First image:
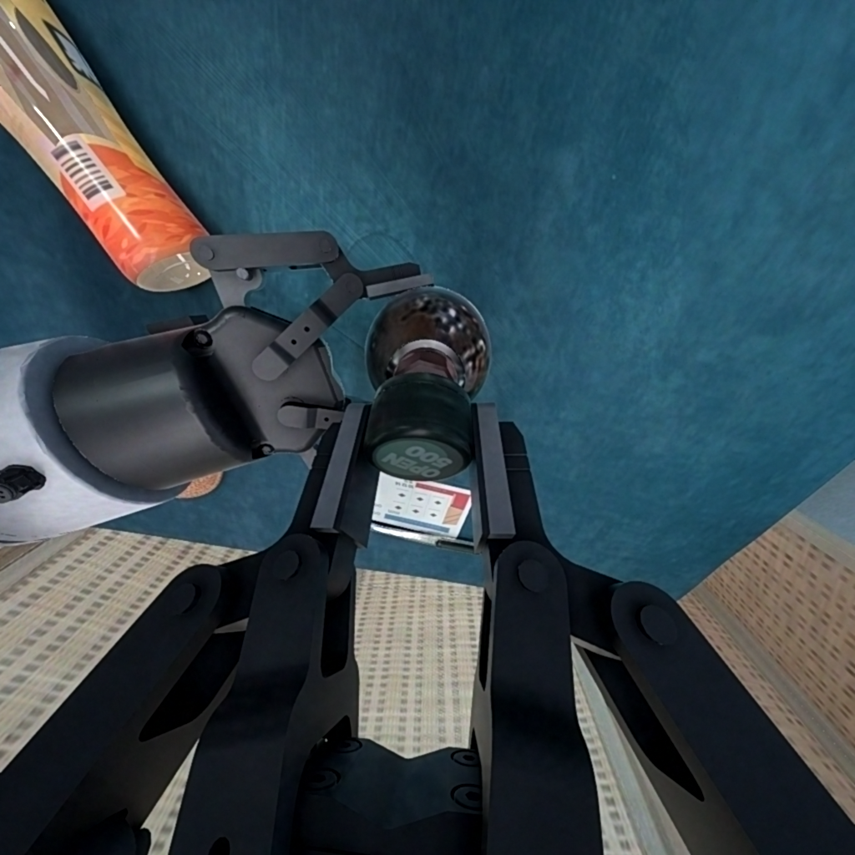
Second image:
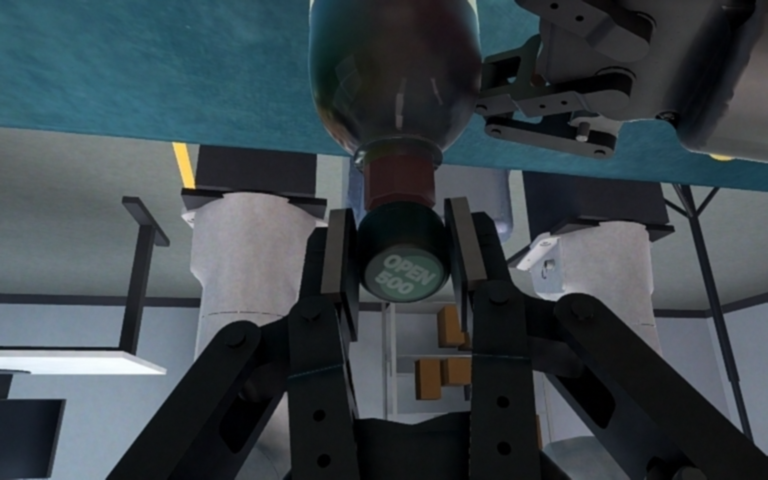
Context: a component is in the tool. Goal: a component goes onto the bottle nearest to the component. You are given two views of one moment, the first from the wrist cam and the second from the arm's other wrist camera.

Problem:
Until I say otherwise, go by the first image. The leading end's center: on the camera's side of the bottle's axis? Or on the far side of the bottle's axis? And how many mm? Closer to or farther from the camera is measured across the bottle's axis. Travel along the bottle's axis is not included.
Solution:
0.2 mm to the camera's side
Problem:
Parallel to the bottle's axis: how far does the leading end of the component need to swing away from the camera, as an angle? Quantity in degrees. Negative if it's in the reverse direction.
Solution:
27
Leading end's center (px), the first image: [422, 407]
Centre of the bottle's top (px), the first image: [424, 395]
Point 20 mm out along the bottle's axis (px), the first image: [422, 422]
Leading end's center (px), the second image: [401, 234]
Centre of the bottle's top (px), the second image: [399, 206]
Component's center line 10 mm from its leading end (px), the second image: [402, 255]
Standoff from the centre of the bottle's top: 10.2 mm
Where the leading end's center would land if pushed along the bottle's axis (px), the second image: [400, 207]
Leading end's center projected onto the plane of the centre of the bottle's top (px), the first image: [423, 395]
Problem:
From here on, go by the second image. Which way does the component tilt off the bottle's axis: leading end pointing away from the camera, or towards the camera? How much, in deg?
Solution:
27° away
